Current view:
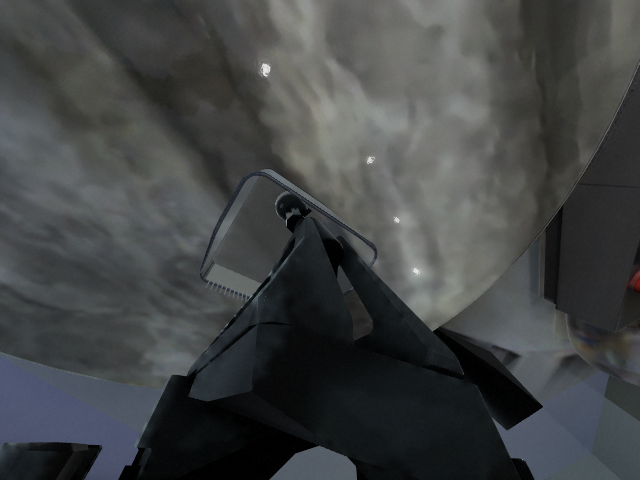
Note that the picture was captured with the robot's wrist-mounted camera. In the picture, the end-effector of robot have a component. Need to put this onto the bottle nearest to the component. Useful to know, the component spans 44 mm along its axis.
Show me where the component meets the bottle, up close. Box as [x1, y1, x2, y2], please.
[240, 170, 340, 270]
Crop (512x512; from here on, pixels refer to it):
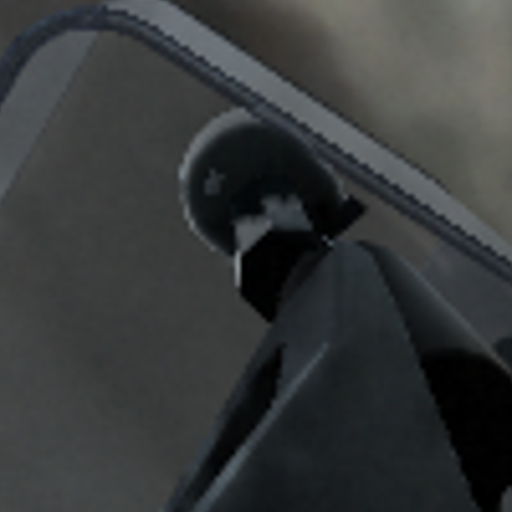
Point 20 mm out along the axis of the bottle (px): [304, 317]

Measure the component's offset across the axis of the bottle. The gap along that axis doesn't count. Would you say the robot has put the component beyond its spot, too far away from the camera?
Yes

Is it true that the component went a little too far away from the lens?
Yes

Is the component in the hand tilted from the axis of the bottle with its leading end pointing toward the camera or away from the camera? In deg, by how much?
Hard to tell from this view: somewhere between 8° toward and 23° away. A closer look or another angle would help.
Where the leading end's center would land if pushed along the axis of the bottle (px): [332, 275]

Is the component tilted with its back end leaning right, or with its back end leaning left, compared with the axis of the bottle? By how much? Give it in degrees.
Hard to tell from this view: somewhere between 18° left and 13° right. A closer look or another angle would help.

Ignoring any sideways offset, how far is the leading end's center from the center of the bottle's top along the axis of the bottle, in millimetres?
Unclear from this far: roughly 13 to 30 mm. A closer look would settle it.
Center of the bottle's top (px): [290, 276]
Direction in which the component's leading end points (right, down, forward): [-0.26, -0.32, 0.91]
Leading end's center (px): [351, 314]
